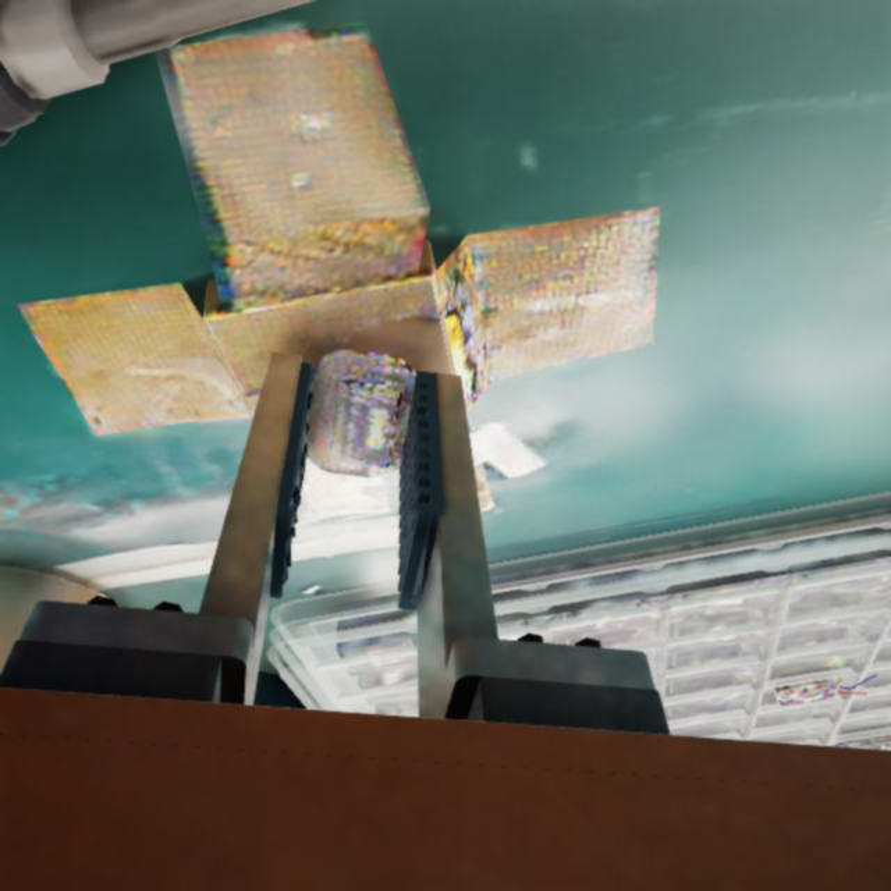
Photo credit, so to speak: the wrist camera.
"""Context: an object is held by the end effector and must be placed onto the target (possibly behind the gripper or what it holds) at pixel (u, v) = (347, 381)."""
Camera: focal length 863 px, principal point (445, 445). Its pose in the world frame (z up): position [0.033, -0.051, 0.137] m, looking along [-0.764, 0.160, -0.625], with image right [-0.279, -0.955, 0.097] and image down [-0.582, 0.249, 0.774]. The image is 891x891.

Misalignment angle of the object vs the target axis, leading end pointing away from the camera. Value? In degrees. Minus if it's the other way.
18.6

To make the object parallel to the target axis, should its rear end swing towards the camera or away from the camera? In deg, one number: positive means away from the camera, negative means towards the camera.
18.6

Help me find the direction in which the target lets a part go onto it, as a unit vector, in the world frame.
[0.00, 0.00, -1.00]

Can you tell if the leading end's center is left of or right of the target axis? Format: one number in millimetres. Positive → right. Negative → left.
2.4

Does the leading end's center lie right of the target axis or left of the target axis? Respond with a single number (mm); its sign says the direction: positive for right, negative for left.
2.4

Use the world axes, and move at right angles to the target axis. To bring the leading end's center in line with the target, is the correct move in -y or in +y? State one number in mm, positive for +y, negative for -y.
2.4

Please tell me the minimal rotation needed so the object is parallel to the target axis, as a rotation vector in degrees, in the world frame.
[-3, -19, 0]

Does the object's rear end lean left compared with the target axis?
yes
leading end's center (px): (360, 415)
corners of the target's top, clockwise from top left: (198, 317), (436, 272), (470, 433), (277, 467)
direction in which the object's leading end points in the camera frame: [-0.06, -0.53, 0.84]
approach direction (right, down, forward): [-0.10, -0.77, 0.63]
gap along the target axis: 10.0 mm
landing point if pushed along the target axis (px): (359, 379)
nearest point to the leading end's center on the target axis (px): (349, 417)
